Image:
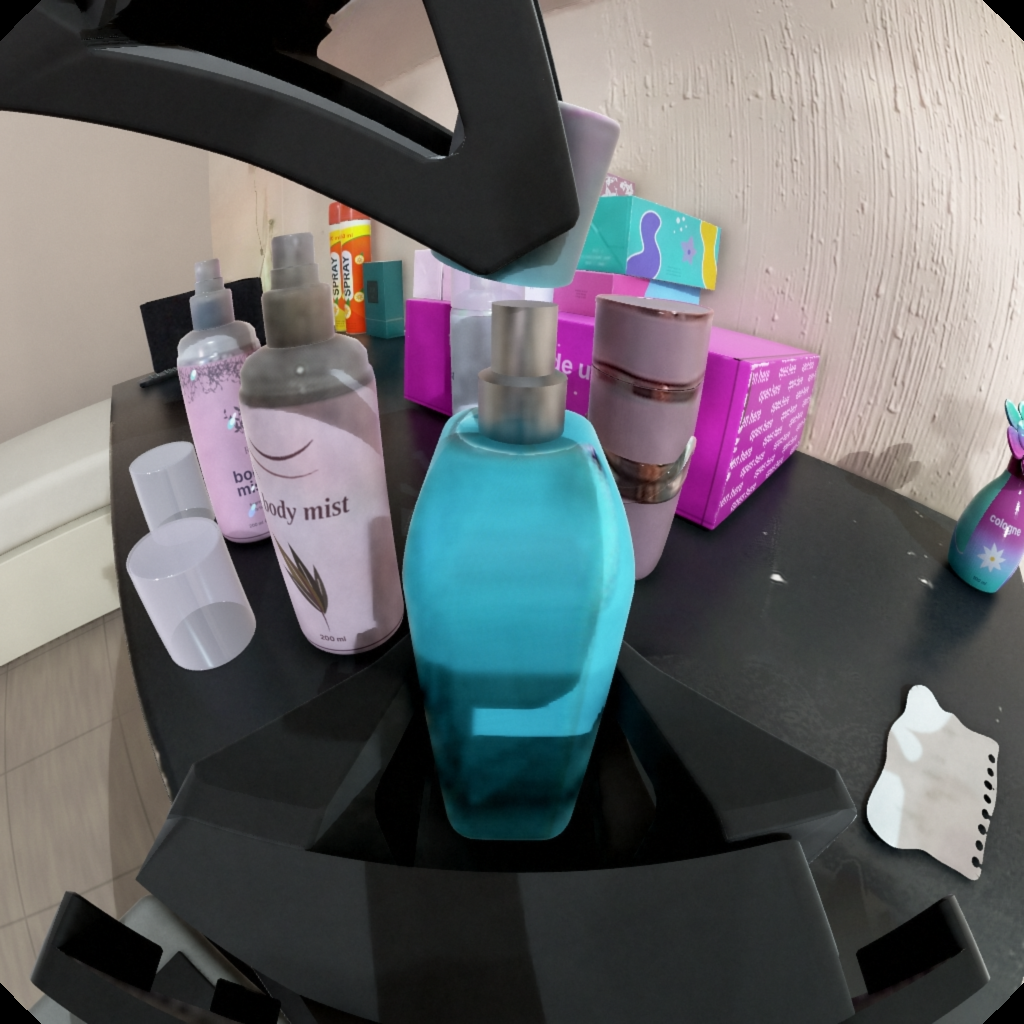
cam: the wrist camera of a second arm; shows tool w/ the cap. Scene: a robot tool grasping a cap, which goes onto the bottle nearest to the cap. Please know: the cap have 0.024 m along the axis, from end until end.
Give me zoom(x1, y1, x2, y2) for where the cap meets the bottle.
zoom(370, 170, 620, 420)
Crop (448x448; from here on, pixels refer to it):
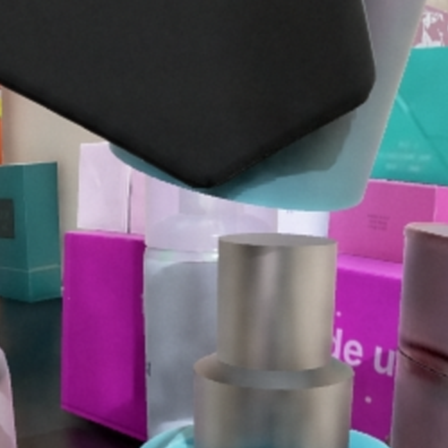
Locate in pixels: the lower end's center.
(237, 161)
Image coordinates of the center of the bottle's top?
(277, 238)
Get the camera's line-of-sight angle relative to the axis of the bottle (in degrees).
83
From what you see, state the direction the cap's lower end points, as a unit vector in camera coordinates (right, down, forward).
[-0.23, 0.68, 0.70]
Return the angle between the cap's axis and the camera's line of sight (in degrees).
74
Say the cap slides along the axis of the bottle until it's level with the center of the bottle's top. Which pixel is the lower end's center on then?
(236, 238)
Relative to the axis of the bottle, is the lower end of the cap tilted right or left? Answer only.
left
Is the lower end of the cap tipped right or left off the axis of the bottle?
left
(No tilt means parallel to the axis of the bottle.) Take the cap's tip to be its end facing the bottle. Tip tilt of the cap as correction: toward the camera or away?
As correction, the tip should be tilted 14° toward the camera.
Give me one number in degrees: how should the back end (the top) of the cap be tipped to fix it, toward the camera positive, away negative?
-14°
